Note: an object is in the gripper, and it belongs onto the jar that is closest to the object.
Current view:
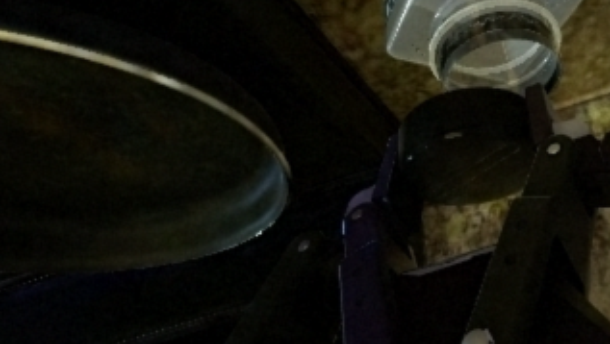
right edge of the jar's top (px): (564, 68)
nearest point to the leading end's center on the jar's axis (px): (509, 105)
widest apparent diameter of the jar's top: 125 px
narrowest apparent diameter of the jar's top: 77 px
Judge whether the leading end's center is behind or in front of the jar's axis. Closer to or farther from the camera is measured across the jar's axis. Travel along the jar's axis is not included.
behind
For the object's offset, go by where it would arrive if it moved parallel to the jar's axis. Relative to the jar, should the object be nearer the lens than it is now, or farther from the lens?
Nearer
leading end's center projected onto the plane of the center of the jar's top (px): (465, 106)
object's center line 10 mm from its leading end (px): (473, 152)
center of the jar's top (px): (503, 81)
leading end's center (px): (469, 129)
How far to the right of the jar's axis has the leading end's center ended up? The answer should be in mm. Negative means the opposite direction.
-17.0
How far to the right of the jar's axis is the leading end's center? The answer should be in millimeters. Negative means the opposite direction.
-17.0
